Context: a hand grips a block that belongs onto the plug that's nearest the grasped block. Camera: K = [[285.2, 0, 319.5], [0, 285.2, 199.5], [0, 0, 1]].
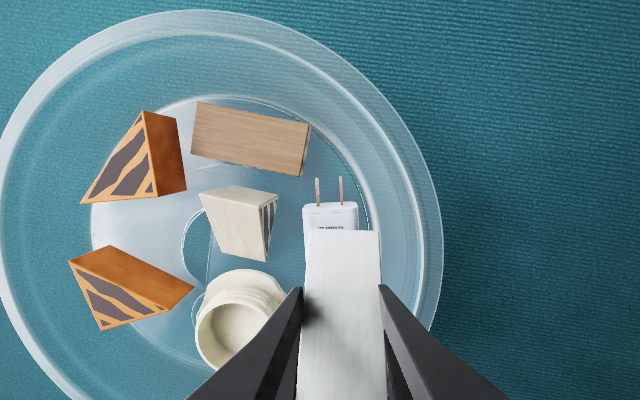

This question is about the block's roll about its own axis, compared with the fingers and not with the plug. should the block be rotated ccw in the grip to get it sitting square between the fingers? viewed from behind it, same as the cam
yes
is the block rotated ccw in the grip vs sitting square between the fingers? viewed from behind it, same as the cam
no
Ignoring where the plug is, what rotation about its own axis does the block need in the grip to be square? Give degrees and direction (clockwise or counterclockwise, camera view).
5° counterclockwise
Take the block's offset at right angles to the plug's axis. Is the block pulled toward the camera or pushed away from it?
pushed
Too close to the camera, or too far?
Too far.
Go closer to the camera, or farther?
Closer.
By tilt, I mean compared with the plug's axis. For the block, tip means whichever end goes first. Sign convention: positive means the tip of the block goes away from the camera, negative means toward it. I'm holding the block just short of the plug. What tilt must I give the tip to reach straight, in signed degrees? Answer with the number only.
4
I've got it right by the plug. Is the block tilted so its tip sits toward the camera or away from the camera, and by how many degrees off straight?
Tip toward the camera, 4°
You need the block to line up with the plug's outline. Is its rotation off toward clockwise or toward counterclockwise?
It's off toward clockwise.
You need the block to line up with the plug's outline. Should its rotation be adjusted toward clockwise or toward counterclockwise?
It should be adjusted toward counterclockwise.
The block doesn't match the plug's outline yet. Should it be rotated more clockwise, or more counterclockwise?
It should be rotated more counterclockwise.
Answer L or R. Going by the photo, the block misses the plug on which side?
R
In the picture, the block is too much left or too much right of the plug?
Too much right
